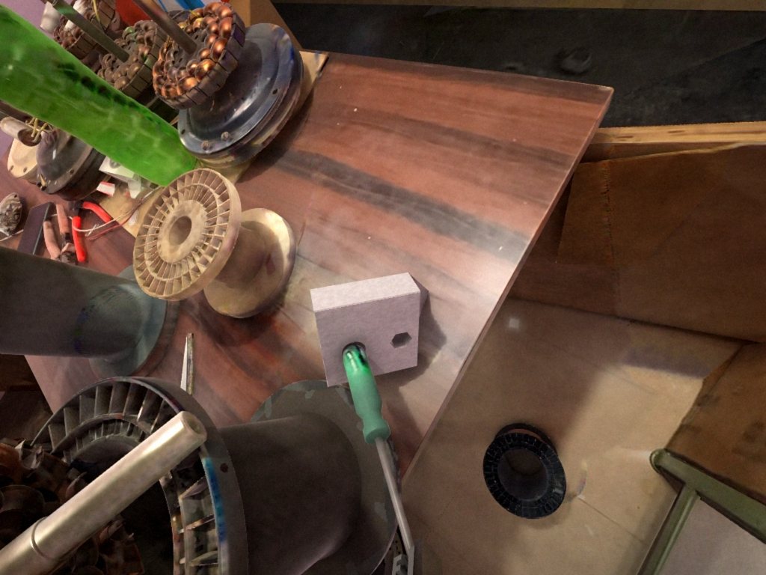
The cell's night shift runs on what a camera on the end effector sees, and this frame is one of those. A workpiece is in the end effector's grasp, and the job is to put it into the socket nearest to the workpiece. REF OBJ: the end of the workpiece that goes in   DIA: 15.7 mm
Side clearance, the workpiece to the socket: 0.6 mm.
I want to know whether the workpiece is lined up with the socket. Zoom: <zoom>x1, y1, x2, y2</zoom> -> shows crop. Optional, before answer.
<zoom>310, 330, 410, 430</zoom>
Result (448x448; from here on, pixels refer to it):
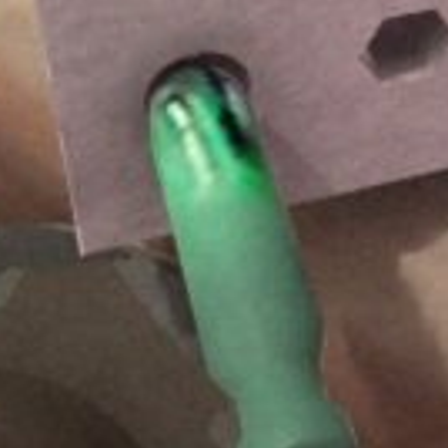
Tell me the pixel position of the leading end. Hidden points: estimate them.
(193, 92)
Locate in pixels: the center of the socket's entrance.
(198, 94)
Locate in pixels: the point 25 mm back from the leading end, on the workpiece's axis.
(229, 215)
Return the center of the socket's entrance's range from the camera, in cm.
23.2 cm
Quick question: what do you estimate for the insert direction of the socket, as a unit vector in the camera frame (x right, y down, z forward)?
[-0.27, -0.54, 0.80]
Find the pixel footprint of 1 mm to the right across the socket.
6.5
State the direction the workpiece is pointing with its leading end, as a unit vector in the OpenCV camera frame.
[-0.28, -0.52, 0.81]
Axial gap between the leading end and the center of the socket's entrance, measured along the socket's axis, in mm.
2 mm
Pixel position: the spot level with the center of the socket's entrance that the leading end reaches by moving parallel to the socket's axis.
(190, 81)
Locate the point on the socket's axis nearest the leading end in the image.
(201, 104)
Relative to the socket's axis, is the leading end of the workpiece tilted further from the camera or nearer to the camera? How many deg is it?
1° further
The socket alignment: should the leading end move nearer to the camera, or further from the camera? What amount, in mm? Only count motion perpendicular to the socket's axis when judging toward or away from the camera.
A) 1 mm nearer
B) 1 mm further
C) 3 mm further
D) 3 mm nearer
C
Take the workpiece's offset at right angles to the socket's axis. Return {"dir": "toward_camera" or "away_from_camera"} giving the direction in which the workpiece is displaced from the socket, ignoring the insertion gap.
{"dir": "toward_camera"}
